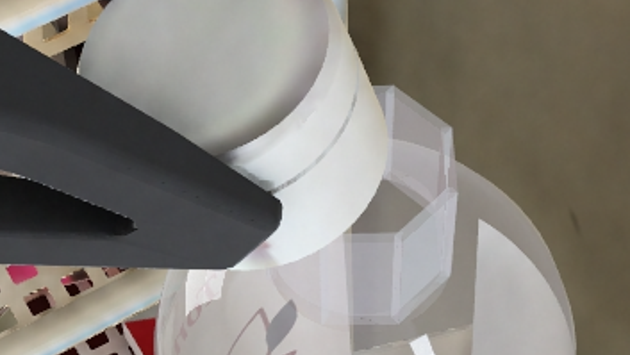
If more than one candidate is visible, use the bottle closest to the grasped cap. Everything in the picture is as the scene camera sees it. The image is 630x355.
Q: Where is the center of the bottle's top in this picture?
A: [358, 160]
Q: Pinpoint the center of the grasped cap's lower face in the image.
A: [262, 156]
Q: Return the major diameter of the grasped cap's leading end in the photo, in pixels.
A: 257
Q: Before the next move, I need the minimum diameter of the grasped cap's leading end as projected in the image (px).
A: 207
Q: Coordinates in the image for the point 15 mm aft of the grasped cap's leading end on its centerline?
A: [229, 88]
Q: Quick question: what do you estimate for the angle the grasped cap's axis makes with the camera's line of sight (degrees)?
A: 36
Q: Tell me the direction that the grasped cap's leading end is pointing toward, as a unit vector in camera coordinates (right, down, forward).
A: [0.25, 0.58, 0.78]
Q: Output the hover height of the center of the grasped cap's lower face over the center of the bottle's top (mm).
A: 7
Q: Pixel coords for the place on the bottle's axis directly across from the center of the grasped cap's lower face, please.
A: [358, 129]
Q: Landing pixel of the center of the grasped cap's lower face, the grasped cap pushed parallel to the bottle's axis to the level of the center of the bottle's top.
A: [264, 186]
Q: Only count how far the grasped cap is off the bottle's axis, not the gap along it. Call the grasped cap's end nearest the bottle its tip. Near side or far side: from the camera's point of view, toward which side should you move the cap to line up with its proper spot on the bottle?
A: Far side
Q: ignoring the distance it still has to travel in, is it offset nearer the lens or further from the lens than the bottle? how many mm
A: nearer the lens, 4 mm
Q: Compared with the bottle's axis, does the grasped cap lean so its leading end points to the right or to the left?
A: right
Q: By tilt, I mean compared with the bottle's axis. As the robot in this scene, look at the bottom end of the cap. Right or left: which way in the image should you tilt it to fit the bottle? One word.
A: left
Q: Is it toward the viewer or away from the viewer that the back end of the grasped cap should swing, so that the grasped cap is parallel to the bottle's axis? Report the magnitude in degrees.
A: 3° away
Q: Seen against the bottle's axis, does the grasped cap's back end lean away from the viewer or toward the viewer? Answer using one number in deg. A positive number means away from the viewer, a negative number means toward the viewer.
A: -3
